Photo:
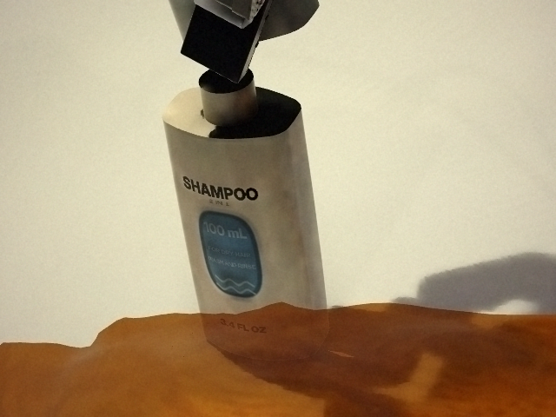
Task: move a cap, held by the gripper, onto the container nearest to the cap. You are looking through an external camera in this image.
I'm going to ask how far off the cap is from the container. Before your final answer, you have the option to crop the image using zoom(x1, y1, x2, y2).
zoom(130, 0, 330, 200)
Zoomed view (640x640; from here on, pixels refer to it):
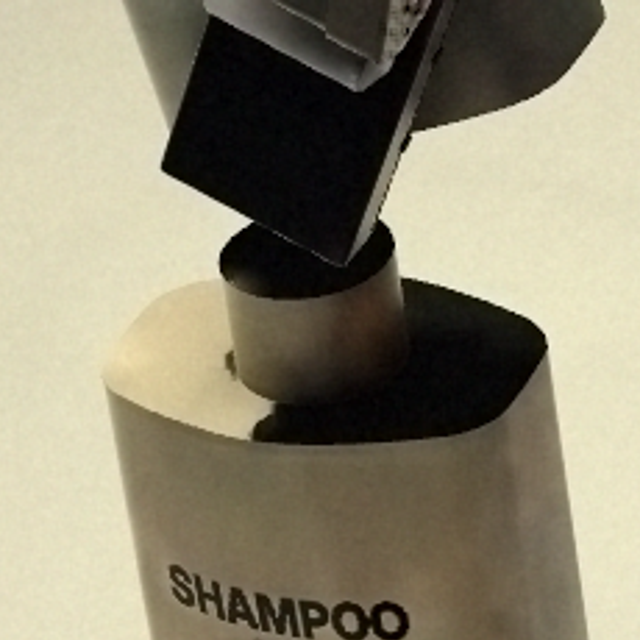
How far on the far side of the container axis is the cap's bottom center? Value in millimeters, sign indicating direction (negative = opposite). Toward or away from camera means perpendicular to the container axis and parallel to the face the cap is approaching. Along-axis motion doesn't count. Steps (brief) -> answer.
Bottom at (384, 70), container at (305, 251)
Gap along the axis ≈ 17.7 mm
Pushed straight on, it lands at (407, 220)
Its miss has a component of 14.7 px away from the camera
Scale that way ≈ 5.12 px/mm
Offset = 14.7 / 5.12 = 2.9 mm
=> +2.9
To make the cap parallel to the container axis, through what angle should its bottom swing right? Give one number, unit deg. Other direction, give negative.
-10
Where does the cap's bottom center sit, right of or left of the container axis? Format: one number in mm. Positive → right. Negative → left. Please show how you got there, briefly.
Bottom at (384, 70), container at (305, 251)
Gap along the axis ≈ 17.7 mm
Pushed straight on, it lands at (407, 220)
Its miss has a component of 104.8 px right
Scale that way ≈ 9.86 px/mm
Offset = 104.8 / 9.86 = 10.6 mm
=> +10.6
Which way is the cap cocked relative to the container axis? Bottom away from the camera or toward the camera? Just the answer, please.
toward
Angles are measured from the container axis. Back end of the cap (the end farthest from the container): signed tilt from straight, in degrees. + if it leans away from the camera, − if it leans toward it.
6°
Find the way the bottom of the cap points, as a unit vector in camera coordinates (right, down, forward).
[0.30, 0.82, 0.49]
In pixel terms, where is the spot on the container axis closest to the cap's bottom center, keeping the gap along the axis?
(281, 101)
